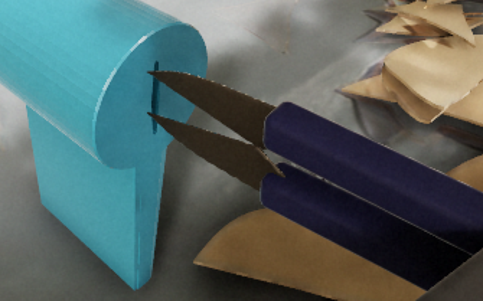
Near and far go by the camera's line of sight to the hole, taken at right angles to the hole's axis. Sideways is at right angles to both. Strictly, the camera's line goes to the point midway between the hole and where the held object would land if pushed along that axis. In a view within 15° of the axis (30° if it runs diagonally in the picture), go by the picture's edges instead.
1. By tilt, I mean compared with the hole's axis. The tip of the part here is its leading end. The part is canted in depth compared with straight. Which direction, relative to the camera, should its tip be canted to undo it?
Toward the camera
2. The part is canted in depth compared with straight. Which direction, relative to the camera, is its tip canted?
Away from the camera
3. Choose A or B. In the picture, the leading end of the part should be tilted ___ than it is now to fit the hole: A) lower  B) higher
B
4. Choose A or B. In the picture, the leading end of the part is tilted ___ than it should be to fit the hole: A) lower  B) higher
A
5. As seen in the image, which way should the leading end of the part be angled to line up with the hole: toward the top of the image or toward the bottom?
top
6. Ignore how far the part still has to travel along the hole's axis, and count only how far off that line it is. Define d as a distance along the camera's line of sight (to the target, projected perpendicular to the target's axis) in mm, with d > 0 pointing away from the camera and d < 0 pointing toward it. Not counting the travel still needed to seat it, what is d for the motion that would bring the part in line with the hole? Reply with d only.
8.8
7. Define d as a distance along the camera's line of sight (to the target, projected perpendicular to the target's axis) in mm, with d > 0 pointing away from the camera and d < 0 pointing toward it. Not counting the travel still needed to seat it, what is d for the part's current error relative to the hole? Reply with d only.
-8.8
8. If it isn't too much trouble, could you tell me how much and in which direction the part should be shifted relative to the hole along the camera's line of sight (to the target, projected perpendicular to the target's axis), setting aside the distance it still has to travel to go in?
8.8 mm away from the camera
